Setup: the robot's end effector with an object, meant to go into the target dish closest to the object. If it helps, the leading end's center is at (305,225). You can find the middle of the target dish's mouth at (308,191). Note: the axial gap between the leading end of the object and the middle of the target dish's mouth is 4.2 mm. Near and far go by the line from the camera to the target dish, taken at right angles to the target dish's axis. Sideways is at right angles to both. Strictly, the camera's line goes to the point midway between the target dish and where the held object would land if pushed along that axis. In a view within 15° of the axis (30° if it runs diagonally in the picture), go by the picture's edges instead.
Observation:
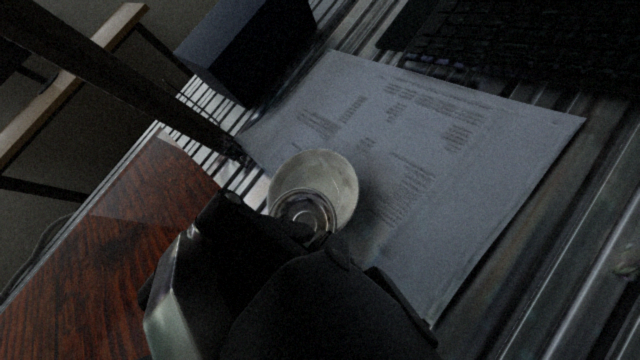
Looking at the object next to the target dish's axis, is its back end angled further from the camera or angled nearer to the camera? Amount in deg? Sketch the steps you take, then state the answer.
Leading end at (305,225)
10 mm back along its center line: (301,224)
If it were straight, that would be at (300,223)
The difference has a component of 1.1 px nearer to the camera
At about 1.01 px/mm, that's 1.1 / 1.01 = 1.1 mm
Its back end leans asin(1.1 / 10) = 6° that way, so its leading end points further from the camera
Final answer: nearer, 6 degrees
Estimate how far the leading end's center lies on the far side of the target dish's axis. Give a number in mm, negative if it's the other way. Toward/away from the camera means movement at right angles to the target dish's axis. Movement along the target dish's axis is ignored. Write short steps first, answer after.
Leading end at (305,225), target dish at (308,191)
Gap along the axis ≈ 4.2 mm
Pushed straight in, it lands at (307,226)
Its miss has a component of 16.0 px nearer to the camera
Scale that way ≈ 0.9 px/mm
Offset = 16.0 / 0.9 = 17.8 mm
Final answer: -17.8
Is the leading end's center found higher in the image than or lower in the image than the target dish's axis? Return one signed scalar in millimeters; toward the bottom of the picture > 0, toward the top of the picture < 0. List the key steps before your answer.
Leading end at (305,225), target dish at (308,191)
Gap along the axis ≈ 4.2 mm
Pushed straight in, it lands at (307,226)
Its miss has a component of 30.6 px toward the bottom of the picture
Scale that way ≈ 1.04 px/mm
Offset = 30.6 / 1.04 = 29.4 mm
Final answer: 29.4
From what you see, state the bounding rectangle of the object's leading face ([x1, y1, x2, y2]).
[282, 200, 330, 252]
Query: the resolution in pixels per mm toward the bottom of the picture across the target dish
1.0
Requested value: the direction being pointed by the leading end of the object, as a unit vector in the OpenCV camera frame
[0.29, 0.32, 0.90]
